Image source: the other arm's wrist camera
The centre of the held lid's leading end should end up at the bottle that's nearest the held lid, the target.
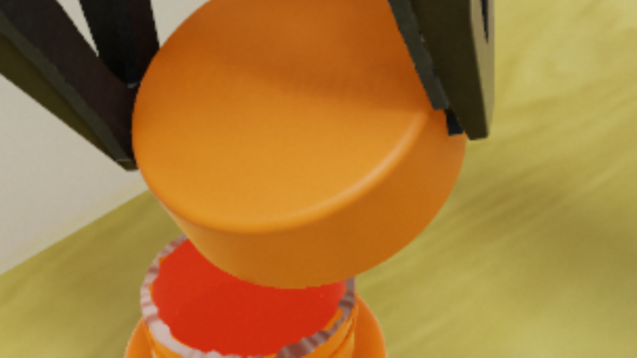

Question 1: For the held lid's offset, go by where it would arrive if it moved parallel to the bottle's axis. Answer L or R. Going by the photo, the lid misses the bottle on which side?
R
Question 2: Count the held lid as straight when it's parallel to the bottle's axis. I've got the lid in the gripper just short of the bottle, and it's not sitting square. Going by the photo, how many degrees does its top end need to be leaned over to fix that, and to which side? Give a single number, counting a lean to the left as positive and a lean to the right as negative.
-18°
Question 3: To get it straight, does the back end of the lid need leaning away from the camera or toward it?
Away from the camera
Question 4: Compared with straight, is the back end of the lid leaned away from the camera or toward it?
Toward the camera
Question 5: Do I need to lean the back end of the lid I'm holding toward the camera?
No.
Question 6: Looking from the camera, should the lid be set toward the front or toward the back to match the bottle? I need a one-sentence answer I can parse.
It should be set toward the back.
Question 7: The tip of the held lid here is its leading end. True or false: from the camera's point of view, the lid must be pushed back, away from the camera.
True
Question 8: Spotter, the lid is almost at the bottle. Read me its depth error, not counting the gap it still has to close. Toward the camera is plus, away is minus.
+7.4 mm
